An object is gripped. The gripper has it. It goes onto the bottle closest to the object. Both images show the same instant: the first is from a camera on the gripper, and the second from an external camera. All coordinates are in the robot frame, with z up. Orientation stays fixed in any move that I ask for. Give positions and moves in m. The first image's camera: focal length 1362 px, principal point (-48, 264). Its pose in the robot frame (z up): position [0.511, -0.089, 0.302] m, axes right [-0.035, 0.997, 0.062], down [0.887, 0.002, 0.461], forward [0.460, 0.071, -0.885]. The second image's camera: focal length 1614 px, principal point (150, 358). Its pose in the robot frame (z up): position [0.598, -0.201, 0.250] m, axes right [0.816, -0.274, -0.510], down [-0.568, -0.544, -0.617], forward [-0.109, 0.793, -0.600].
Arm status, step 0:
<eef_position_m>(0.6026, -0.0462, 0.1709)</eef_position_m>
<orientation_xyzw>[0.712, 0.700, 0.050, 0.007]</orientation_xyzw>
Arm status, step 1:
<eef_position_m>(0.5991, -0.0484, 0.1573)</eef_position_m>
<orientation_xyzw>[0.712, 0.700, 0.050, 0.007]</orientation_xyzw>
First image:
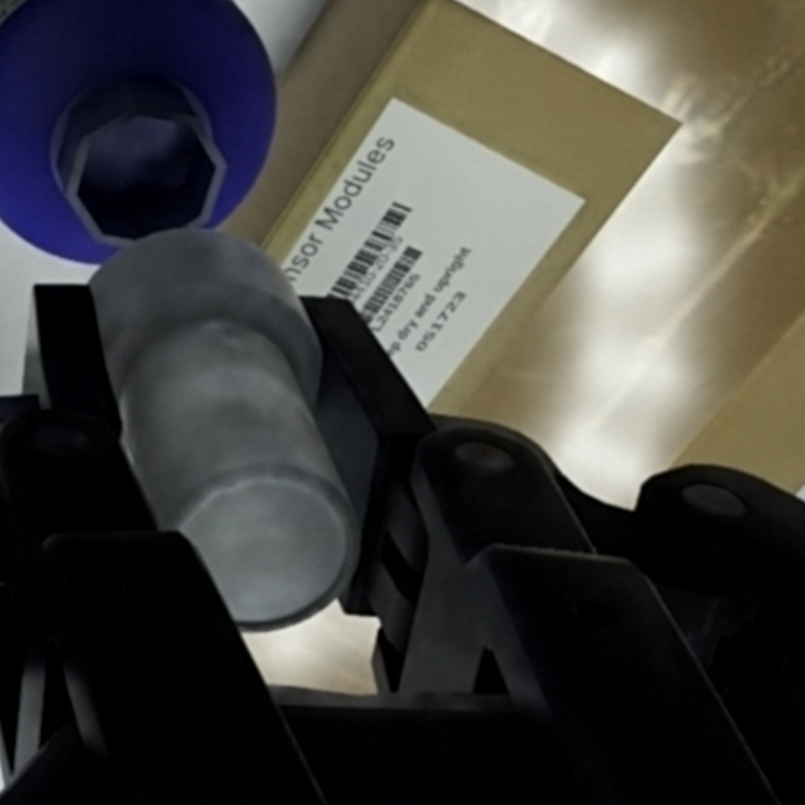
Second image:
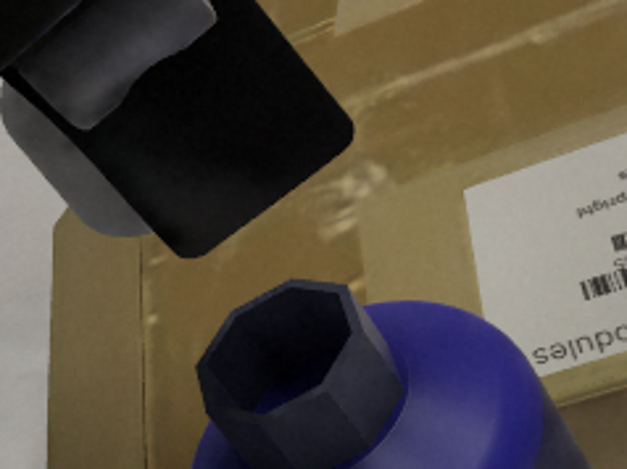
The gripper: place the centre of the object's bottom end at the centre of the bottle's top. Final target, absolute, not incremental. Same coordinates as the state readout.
(0.5934, -0.0473, 0.1236)
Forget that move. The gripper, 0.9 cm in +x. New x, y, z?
(0.6081, -0.0484, 0.1573)
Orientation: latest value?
[0.712, 0.700, 0.050, 0.007]
